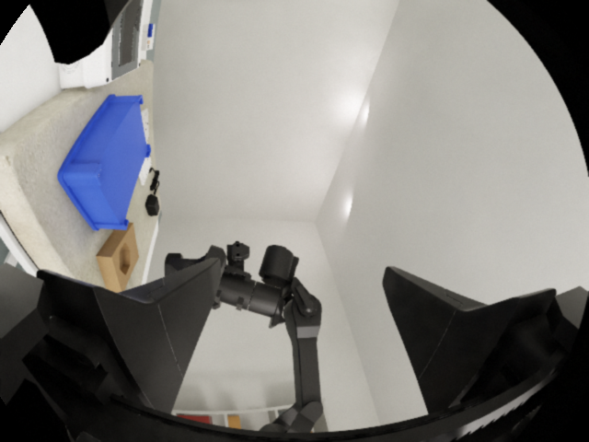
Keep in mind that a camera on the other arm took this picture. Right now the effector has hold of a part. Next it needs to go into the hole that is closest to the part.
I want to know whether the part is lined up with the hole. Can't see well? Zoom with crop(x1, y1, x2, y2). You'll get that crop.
crop(100, 220, 200, 320)
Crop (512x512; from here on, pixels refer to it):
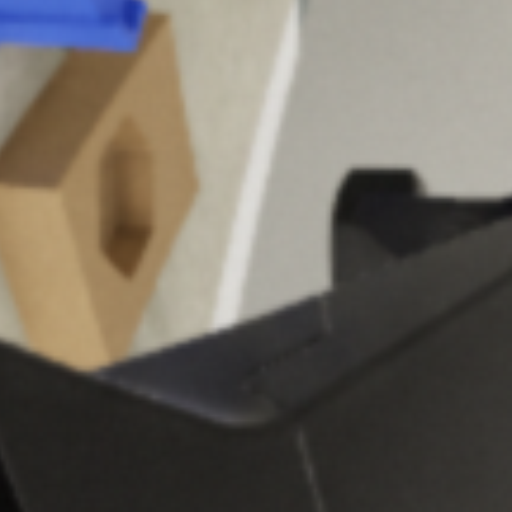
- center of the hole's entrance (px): [127, 197]
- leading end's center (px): [346, 250]
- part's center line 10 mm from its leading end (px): [372, 251]
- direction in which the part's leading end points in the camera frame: [-0.96, -0.02, -0.30]
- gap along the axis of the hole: 93 mm
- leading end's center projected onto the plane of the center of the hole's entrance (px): [119, 233]
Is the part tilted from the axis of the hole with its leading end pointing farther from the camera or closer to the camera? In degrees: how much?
1° farther
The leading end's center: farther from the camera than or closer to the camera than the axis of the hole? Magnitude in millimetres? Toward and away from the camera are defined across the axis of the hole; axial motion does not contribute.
Hard to tell from this view: probably between 21 mm closer and 0 mm. I'd look again from closer, or from another side.
